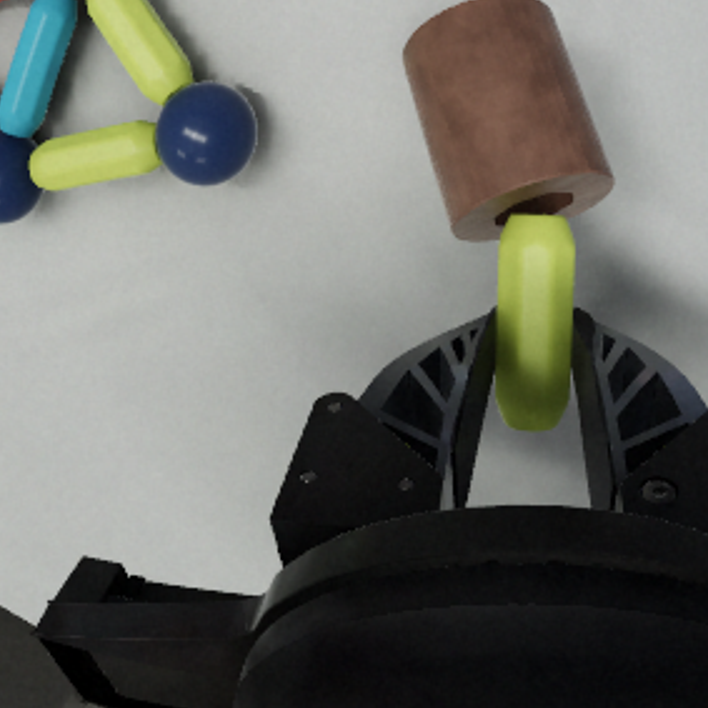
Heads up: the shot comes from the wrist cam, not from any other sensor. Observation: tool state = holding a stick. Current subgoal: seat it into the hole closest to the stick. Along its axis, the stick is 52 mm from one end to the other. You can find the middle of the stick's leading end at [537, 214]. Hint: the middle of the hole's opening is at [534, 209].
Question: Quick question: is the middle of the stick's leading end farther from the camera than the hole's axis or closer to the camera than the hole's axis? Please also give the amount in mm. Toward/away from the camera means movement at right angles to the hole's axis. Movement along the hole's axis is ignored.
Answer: Unclear from this view: probably between 7.0 mm closer and 3.0 mm farther. I'd look again from closer, or from another side.

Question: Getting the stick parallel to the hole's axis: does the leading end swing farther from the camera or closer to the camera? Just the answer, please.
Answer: farther

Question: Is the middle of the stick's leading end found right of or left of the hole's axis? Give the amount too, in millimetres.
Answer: right, 0.5 mm

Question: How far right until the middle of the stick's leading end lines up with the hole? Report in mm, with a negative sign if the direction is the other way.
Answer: -0.5
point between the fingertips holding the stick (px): [535, 308]
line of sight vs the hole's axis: 74°
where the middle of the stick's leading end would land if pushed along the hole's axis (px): [534, 204]
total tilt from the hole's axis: 25°
